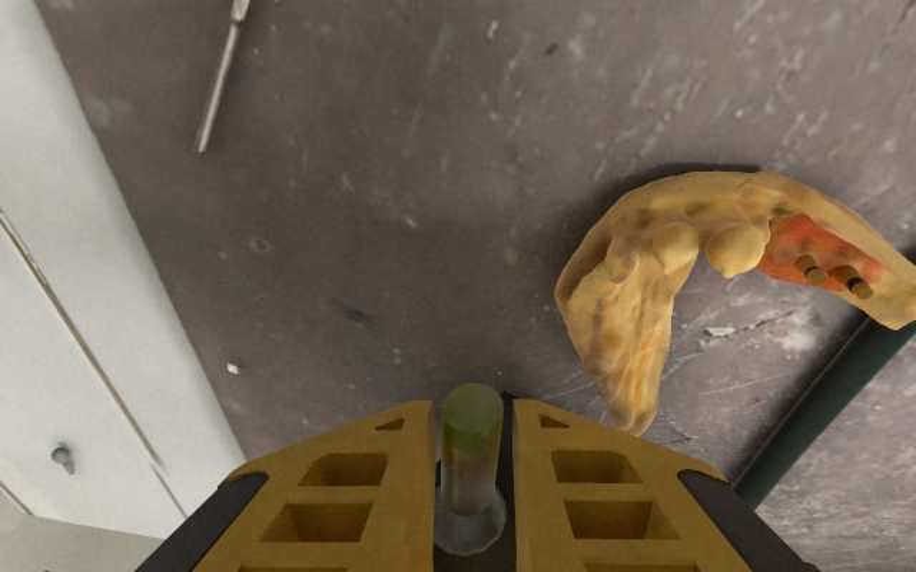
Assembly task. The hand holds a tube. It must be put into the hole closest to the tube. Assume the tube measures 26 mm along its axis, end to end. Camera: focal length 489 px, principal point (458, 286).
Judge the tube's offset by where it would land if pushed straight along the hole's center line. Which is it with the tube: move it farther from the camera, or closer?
Move it closer to the camera, 3 mm.
